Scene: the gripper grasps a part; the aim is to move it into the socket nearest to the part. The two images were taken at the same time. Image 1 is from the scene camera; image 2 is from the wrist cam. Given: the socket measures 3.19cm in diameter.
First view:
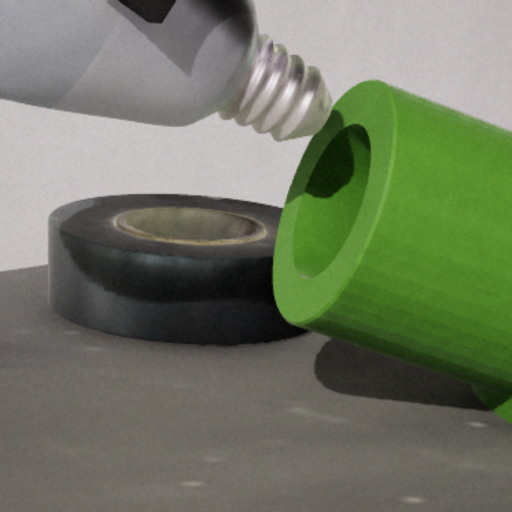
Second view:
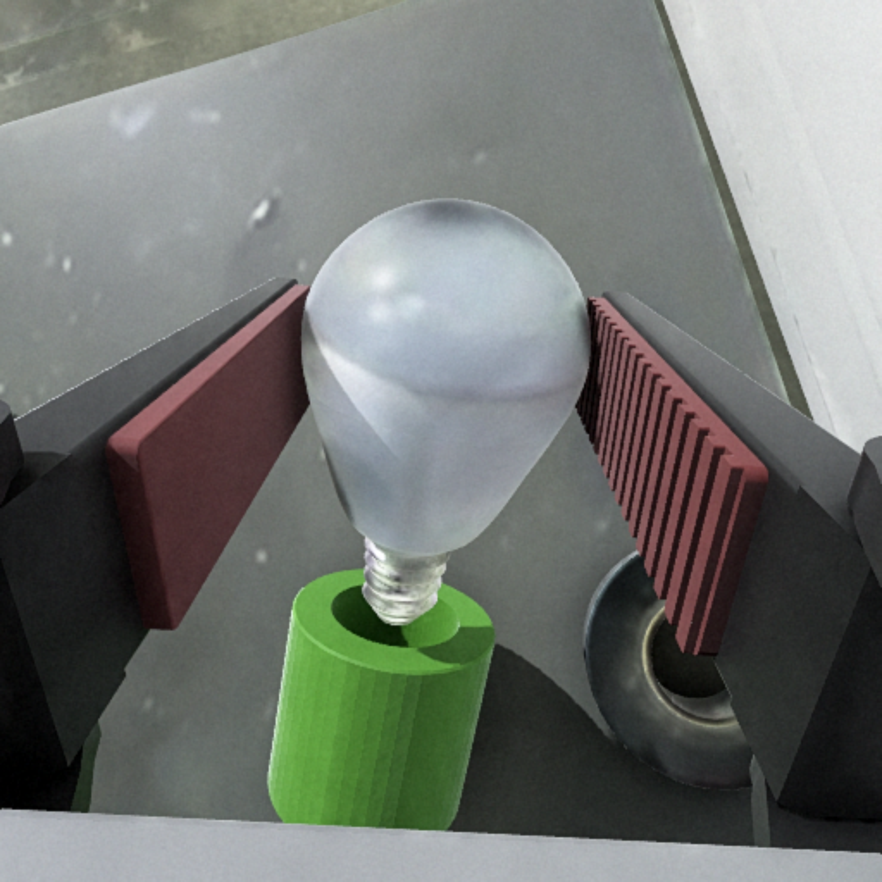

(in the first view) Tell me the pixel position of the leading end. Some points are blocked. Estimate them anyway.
(325, 119)
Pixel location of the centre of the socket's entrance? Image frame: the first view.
(330, 200)
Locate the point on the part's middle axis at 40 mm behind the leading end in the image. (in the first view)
(148, 22)
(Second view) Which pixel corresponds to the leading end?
(395, 618)
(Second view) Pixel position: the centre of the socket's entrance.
(396, 612)
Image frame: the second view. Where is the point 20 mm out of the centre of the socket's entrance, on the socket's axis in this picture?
(409, 536)
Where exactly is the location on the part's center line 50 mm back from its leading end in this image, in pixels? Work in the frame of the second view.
(432, 404)
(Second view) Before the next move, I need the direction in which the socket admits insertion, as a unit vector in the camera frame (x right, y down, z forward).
[-0.18, 0.96, 0.20]
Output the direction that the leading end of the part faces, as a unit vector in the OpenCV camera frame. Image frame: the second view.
[-0.17, 0.93, 0.33]
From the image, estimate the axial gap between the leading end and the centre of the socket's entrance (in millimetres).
6 mm
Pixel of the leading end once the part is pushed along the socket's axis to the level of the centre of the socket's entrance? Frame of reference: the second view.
(391, 643)
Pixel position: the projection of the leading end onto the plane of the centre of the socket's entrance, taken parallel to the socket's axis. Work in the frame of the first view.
(353, 129)
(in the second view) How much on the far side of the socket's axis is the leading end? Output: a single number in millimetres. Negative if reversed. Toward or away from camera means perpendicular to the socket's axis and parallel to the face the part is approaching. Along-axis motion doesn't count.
-15
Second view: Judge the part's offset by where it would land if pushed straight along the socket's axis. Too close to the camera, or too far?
Too close.
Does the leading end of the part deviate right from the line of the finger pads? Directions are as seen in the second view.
No
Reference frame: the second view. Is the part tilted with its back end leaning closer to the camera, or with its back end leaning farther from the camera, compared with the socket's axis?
Closer
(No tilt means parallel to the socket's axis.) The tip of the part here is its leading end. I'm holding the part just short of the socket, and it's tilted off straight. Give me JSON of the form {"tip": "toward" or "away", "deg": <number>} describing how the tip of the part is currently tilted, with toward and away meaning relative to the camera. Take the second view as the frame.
{"tip": "away", "deg": 7.7}
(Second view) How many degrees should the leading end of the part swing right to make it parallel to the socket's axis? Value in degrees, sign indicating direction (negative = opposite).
-0.3
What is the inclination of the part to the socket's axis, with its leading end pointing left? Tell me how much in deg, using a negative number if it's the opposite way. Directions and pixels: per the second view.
-0.3
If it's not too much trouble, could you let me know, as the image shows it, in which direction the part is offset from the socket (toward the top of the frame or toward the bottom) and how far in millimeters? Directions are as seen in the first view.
Toward the top of the frame, 14 mm
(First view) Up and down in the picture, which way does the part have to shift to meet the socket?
Down
